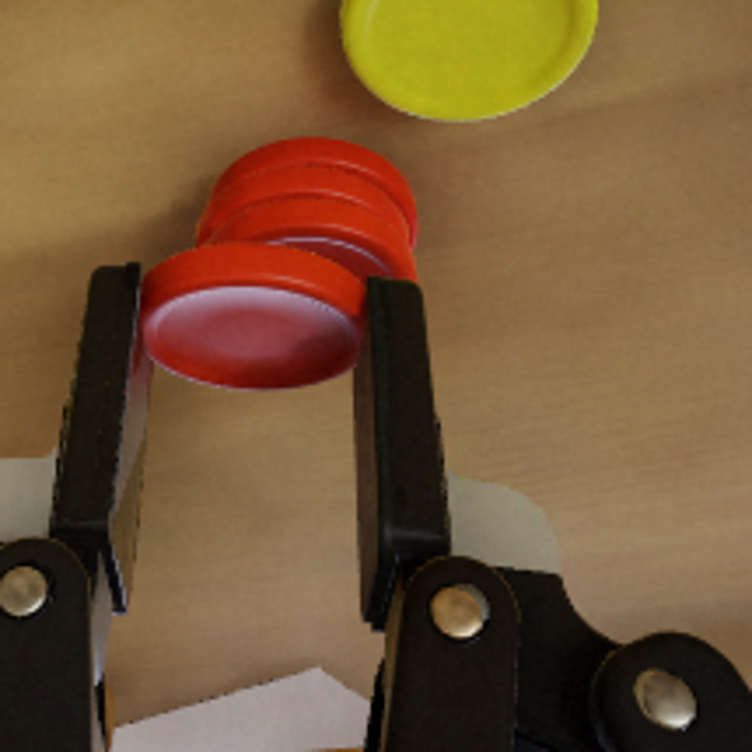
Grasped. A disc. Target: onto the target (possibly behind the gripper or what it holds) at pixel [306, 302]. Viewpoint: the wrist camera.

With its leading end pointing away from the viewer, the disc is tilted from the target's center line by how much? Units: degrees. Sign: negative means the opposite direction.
-10.5
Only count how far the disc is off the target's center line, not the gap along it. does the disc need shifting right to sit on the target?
yes
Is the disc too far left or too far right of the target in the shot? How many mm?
Left, 7.4 mm
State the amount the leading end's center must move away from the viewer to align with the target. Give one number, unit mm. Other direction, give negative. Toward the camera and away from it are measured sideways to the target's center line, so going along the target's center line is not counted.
7.8
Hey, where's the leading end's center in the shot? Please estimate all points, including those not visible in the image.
(252, 302)
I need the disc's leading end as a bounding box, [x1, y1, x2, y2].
[135, 239, 372, 357]
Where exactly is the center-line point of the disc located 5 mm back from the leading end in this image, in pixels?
(251, 336)
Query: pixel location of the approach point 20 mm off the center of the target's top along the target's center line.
(308, 422)
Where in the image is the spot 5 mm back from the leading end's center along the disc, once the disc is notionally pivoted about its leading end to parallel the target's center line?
(252, 332)
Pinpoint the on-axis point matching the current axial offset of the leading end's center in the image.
(307, 340)
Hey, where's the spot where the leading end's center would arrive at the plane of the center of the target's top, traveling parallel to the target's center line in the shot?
(253, 265)
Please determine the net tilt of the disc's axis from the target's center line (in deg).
10.5
